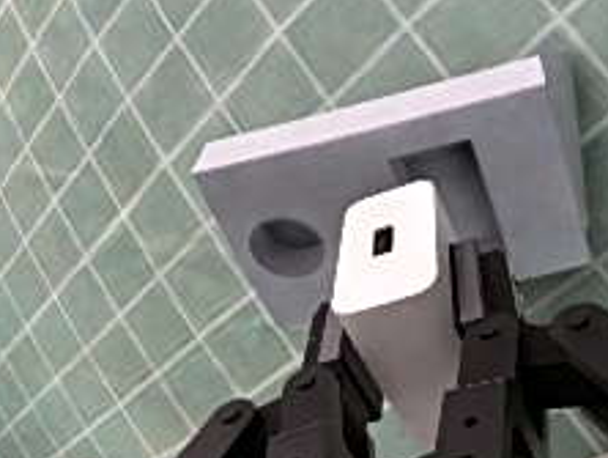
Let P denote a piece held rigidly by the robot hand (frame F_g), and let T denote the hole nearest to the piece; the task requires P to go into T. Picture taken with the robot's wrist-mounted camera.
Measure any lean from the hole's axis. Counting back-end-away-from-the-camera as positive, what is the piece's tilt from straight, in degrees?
-5.1 degrees
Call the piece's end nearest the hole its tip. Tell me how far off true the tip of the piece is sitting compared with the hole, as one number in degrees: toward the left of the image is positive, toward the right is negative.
2.3°
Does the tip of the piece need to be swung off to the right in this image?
Yes.
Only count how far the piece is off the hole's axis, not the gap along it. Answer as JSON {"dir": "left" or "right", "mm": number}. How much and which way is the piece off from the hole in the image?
{"dir": "left", "mm": 8.9}
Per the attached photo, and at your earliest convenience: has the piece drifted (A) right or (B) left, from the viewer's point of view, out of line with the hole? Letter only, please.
B
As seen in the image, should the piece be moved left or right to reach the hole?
Right
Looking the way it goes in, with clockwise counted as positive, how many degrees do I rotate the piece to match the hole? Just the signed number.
+3.7
